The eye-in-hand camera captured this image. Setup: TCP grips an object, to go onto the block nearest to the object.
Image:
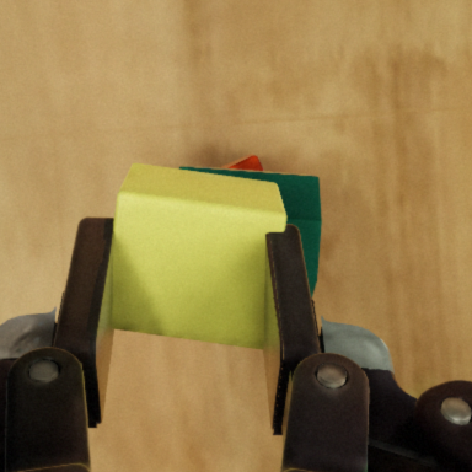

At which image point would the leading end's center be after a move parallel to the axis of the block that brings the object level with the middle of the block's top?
x=196, y=227

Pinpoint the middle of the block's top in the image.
x=246, y=246

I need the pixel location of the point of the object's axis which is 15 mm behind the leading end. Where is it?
x=195, y=246

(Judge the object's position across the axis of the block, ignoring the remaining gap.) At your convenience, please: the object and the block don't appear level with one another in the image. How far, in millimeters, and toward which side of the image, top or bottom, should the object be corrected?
Toward the bottom, 5.0 mm

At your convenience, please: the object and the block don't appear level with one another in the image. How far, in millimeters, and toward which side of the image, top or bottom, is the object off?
Toward the top, 5.0 mm

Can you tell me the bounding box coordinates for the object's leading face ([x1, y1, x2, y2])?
[115, 162, 277, 309]

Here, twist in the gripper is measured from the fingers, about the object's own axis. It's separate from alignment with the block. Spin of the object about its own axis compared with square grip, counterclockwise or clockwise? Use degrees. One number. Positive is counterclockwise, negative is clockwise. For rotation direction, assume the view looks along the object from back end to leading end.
-6.7

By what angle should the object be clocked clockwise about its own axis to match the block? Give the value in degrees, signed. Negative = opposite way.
-3.4

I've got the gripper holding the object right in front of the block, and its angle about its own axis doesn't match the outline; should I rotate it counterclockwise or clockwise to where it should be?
Rotate it 3.4° counterclockwise.

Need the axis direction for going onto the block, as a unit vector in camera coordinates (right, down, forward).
[0.02, -0.05, 1.00]

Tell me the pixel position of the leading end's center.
x=195, y=236
